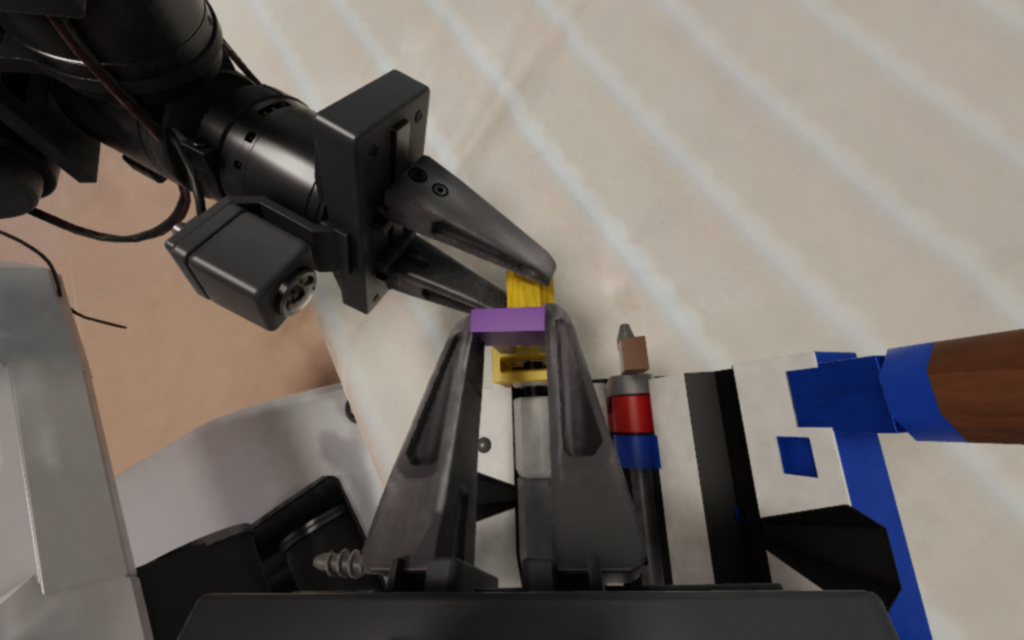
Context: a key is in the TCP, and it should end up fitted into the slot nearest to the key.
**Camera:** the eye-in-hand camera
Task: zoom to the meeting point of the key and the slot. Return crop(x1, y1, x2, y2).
crop(470, 280, 590, 400)
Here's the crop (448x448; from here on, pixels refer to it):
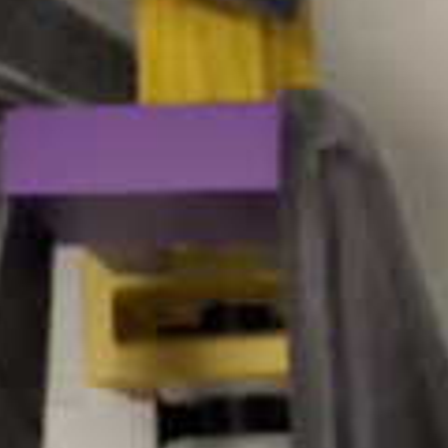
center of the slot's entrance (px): [220, 311]
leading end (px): [223, 263]
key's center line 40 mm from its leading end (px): [144, 156]
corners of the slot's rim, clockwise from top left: [113, 290], [329, 276], [332, 333], [114, 346]
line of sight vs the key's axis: 16 degrees
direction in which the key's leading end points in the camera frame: [0.21, 0.30, 0.93]
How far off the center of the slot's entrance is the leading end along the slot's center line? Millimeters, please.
Can't tell exactly when looking along the axis: roughly 0 to 9 mm. A look from the side would settle it.
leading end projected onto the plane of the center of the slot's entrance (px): [228, 268]
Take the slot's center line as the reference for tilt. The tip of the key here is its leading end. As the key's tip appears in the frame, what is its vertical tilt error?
Tip tilted down
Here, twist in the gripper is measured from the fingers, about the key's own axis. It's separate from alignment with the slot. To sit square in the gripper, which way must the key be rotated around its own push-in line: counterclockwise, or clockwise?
It must be rotated counterclockwise, by 6 degrees.
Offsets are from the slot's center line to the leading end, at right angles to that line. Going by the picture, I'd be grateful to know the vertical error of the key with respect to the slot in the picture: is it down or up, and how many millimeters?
Up, 4.9 mm
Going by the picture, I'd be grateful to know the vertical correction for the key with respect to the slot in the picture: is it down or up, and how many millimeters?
Down, 4.9 mm
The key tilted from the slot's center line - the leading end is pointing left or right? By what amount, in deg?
right, 1 degree
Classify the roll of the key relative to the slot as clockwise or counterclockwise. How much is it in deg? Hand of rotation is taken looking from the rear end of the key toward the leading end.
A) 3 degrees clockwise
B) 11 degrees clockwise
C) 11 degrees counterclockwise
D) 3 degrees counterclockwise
A
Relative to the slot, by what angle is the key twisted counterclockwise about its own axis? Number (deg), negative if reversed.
-3
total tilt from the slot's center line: 4 degrees
